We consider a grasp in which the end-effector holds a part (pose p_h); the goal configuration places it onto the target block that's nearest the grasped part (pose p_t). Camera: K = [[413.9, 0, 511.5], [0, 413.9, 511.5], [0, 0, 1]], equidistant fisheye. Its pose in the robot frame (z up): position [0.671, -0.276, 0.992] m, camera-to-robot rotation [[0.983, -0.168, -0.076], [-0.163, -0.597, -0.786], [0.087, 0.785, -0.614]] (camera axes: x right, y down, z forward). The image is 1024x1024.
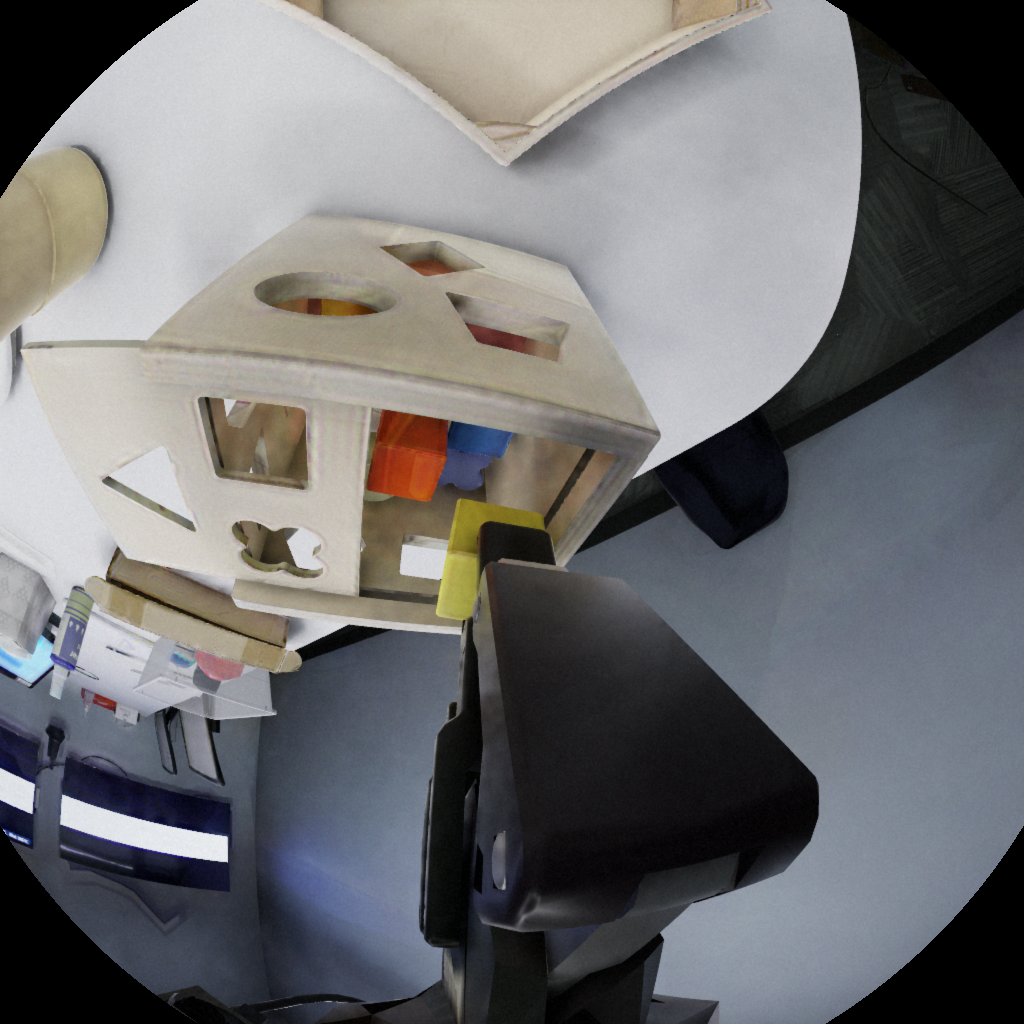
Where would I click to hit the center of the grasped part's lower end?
(492, 538)

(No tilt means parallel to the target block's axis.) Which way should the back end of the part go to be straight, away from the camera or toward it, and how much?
Away from the camera, 17 degrees.

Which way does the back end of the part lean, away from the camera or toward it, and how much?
Toward the camera, 17 degrees.

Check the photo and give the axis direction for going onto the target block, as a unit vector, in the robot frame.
[0.00, 0.00, -1.00]

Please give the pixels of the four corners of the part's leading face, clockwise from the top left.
(457, 495), (544, 513), (522, 575), (445, 561)

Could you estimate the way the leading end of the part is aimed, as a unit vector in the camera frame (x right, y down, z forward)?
[0.00, -0.58, 0.81]

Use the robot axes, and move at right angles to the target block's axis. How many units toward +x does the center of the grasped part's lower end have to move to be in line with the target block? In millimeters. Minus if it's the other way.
-2

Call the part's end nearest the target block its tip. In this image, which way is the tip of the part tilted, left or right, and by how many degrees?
Right, 5 degrees

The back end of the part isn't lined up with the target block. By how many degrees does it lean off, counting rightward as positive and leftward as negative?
-5°

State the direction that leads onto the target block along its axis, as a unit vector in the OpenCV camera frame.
[-0.09, -0.78, 0.61]

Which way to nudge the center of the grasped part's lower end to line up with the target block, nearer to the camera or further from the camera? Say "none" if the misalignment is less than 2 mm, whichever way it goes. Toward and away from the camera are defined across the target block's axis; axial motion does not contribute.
none

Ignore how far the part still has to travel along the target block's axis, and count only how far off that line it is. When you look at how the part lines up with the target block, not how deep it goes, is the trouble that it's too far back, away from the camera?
No

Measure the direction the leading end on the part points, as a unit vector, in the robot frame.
[0.04, -0.29, -0.96]

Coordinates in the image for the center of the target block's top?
(481, 431)

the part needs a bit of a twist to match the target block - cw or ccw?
cw

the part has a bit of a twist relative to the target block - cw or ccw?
ccw

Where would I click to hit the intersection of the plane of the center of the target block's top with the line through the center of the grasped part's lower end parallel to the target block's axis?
(485, 429)

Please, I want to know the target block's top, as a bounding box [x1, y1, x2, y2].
[442, 400, 523, 459]
